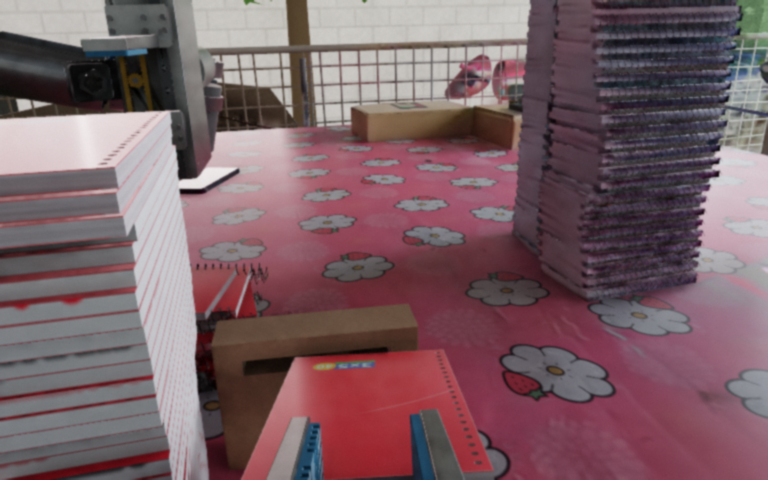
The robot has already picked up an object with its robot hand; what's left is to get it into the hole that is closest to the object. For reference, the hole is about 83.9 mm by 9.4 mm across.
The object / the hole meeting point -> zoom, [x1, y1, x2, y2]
[200, 120, 560, 480]
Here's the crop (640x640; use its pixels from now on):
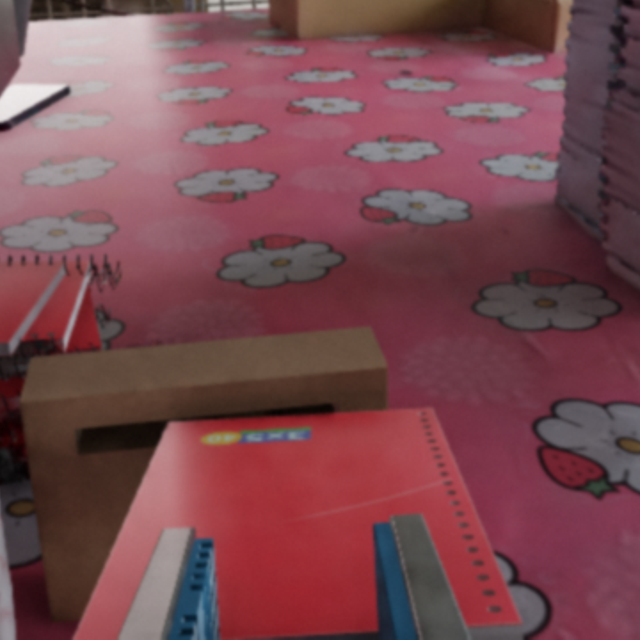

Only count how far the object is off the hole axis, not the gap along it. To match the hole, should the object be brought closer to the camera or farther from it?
Farther

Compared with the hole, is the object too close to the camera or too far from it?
Too close
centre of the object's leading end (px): (301, 424)
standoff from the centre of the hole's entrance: 1.86 cm
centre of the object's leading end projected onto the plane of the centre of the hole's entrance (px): (293, 393)
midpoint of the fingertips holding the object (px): (295, 585)
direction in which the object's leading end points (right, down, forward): [-0.02, -0.10, 0.99]
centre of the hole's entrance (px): (210, 428)

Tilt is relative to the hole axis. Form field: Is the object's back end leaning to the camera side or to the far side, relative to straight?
The back end leans 14.2° to the camera side.

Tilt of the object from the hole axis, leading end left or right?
right

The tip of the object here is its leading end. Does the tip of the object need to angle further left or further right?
Further left
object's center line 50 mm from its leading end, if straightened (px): (325, 525)

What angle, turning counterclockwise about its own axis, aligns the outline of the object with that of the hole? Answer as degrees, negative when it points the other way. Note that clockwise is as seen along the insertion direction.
-0.2
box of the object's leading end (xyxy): [168, 407, 433, 440]
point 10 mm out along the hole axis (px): (211, 445)
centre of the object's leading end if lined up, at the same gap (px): (212, 460)
